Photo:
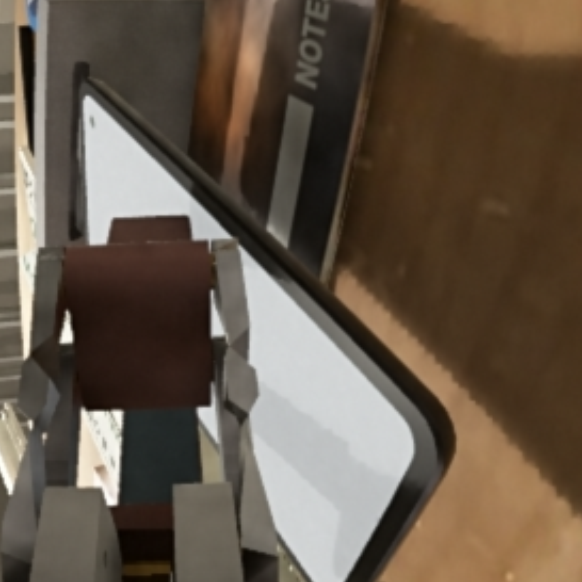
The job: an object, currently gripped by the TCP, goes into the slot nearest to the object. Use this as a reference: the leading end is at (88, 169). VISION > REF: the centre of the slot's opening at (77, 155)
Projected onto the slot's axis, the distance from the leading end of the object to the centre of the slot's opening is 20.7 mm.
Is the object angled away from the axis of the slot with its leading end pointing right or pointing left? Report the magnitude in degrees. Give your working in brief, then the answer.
Leading end at (88, 169)
50 mm back along its center line: (138, 232)
If it were straight, that would be at (136, 227)
The difference has a component of 2.7 px right
At about 2.82 px/mm, that's 2.7 / 2.82 = 1.0 mm
Its back end leans asin(1.0 / 50) = 1° that way, so its leading end points left
=> Left, 1°
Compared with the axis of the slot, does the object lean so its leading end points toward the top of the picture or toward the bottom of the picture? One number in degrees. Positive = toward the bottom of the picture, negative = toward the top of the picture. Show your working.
Leading end at (88, 169)
50 mm back along its center line: (138, 232)
If it were straight, that would be at (136, 227)
The difference has a component of 5.5 px toward the bottom of the picture
At about 2.51 px/mm, that's 5.5 / 2.51 = 2.2 mm
Its back end leans asin(2.2 / 50) = 3° that way, so its leading end points toward the top of the picture
=> -3
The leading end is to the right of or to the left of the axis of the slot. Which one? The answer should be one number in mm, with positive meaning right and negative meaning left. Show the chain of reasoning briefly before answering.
Leading end at (88, 169), slot at (77, 155)
Gap along the axis ≈ 20.7 mm
Pushed straight in, it lands at (72, 150)
Its miss has a component of 4.8 px left
Scale that way ≈ 2.27 px/mm
Offset = 4.8 / 2.27 = 2.1 mm
=> -2.1
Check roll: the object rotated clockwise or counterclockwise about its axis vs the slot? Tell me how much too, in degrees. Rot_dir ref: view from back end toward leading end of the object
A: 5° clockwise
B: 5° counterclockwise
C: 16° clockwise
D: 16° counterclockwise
B
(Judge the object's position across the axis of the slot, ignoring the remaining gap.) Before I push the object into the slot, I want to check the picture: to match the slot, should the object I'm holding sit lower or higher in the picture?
lower
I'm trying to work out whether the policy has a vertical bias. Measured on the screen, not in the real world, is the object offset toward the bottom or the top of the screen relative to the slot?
Top
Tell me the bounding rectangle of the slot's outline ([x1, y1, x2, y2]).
[68, 60, 90, 241]
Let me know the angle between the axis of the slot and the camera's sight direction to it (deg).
29°
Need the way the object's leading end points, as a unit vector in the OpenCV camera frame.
[-0.45, -0.59, 0.67]
